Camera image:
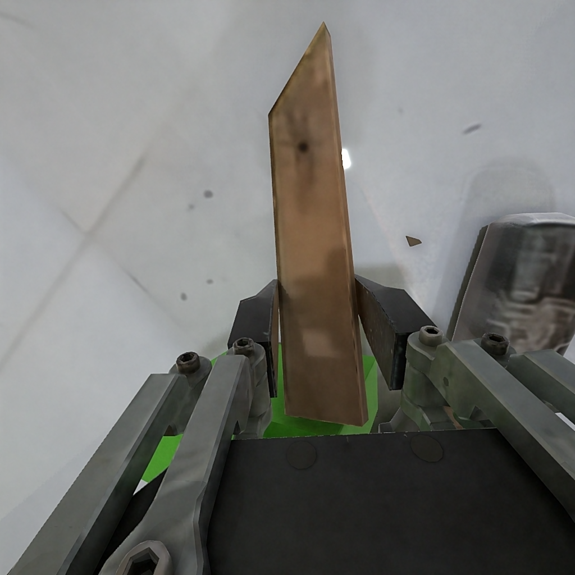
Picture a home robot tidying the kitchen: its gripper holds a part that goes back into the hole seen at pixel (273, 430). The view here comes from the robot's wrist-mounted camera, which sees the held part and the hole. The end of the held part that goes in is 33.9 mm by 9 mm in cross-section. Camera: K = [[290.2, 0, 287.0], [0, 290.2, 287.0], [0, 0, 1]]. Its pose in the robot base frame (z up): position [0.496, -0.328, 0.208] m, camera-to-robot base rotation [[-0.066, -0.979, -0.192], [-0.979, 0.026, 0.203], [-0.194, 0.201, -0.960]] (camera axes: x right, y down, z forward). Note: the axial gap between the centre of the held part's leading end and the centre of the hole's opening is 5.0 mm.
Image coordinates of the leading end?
(325, 419)

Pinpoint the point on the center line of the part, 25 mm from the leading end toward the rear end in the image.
(320, 357)

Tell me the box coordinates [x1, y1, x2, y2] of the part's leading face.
[284, 413, 369, 427]

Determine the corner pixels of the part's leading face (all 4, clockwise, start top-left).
(284, 418), (295, 413), (369, 420), (362, 427)

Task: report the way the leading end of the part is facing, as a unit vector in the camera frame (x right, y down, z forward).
[0.06, 0.99, -0.15]

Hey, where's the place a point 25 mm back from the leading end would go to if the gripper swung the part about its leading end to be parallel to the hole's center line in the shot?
(322, 363)

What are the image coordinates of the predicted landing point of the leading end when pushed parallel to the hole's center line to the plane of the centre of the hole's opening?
(326, 430)

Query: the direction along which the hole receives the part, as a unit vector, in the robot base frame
[-1.00, -0.01, 0.00]

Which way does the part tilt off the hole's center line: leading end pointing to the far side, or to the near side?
Near side

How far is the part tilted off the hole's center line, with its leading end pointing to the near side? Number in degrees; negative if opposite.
19.7

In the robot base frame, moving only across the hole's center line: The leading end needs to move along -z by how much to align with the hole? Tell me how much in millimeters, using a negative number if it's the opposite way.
-2.3

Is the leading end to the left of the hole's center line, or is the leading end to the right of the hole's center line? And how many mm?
Right, 21.9 mm

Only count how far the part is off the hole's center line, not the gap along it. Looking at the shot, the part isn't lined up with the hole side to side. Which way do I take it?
Left

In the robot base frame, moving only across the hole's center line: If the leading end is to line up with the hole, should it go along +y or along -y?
+y

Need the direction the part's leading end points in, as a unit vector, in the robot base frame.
[-0.94, -0.06, 0.33]

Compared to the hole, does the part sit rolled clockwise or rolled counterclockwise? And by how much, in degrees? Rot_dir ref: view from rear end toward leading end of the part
Clockwise, 1.9 deg

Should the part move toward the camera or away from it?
away

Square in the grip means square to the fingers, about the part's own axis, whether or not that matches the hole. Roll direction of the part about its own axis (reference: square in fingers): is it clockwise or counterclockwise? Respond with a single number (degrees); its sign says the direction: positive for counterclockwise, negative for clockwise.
-29.3

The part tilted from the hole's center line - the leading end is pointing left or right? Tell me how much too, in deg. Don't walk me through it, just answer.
Left, 1.1 deg

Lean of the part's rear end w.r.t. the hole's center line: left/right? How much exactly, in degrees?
Right, 1.1 deg
